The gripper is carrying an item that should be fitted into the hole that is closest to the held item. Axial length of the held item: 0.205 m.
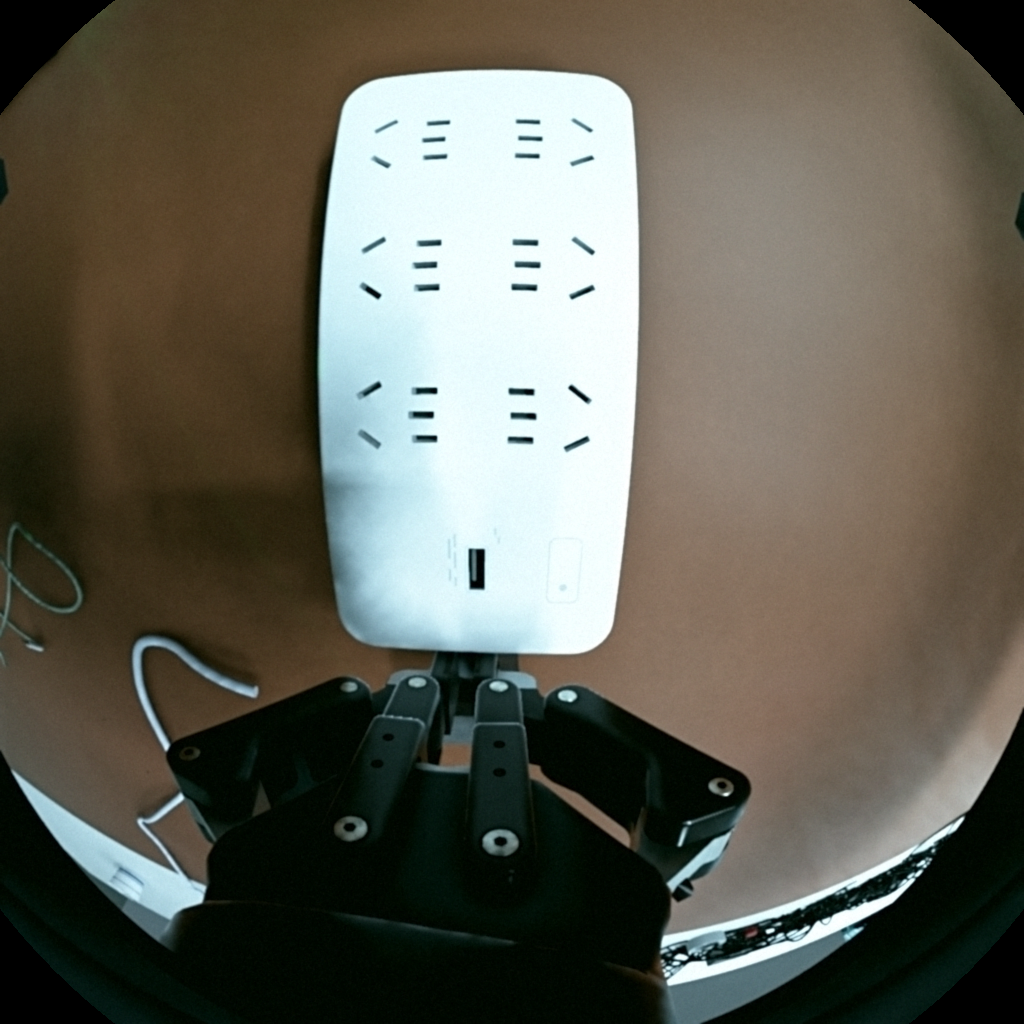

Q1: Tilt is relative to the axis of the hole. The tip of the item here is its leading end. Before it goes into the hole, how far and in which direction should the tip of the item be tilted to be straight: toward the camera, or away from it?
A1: 4° away from the camera
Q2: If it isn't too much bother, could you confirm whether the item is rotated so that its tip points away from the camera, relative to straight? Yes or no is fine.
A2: No
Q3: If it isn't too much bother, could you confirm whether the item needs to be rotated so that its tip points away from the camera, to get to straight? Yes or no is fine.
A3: Yes
